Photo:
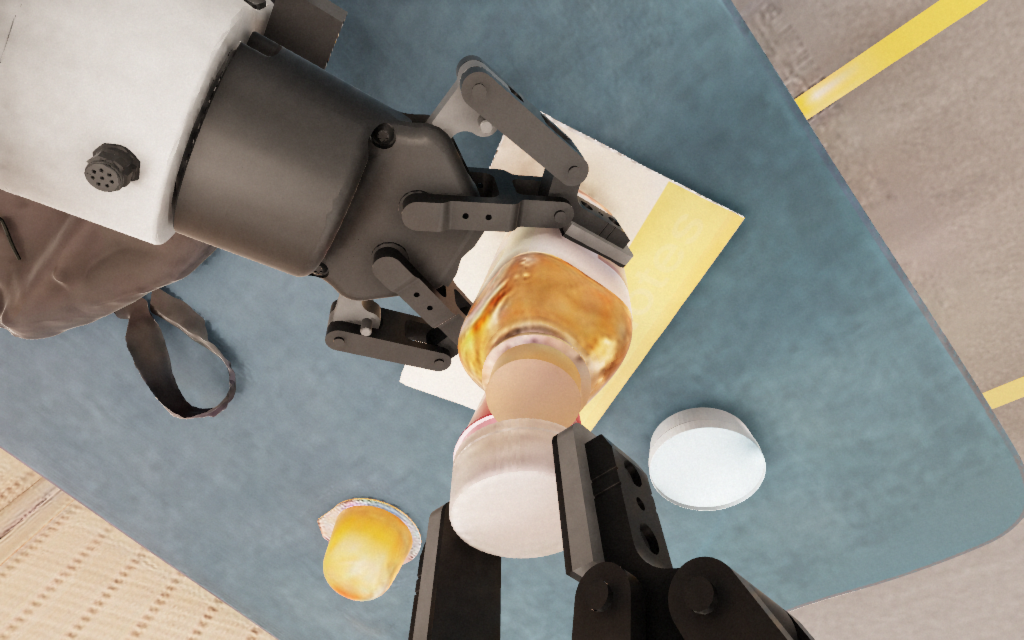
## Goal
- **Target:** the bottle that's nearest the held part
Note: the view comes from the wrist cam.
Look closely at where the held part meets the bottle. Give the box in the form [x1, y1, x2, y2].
[410, 300, 640, 530]
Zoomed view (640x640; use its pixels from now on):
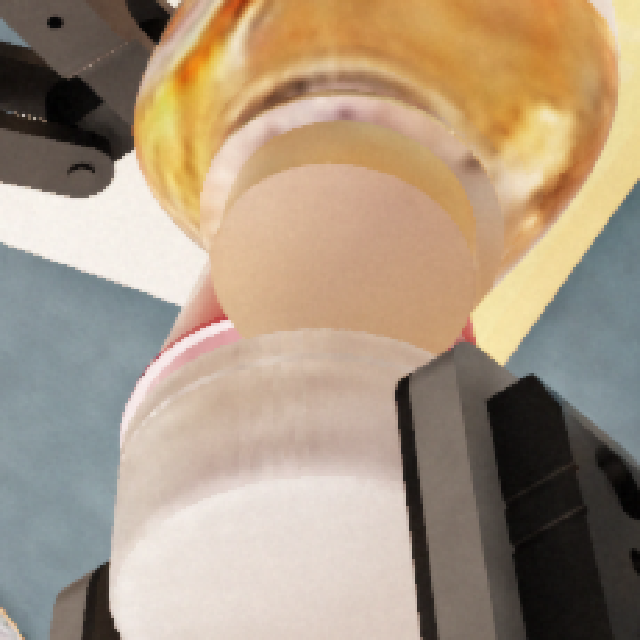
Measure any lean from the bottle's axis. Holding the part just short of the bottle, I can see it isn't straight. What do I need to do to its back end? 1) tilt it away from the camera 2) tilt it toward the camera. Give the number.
2
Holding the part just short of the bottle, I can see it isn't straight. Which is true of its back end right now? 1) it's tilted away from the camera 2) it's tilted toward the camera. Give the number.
1
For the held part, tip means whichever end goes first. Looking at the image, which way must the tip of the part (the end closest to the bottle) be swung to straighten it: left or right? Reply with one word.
right
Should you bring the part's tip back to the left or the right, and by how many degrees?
The right, 10°
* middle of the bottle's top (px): (342, 279)
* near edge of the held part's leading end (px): (339, 327)
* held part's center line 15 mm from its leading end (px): (318, 592)
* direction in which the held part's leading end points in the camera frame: [-0.02, -0.59, 0.81]
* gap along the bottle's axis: 30.5 mm
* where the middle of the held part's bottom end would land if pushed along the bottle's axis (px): (343, 279)
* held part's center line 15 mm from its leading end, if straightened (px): (293, 576)
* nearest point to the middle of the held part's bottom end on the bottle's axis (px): (311, 460)
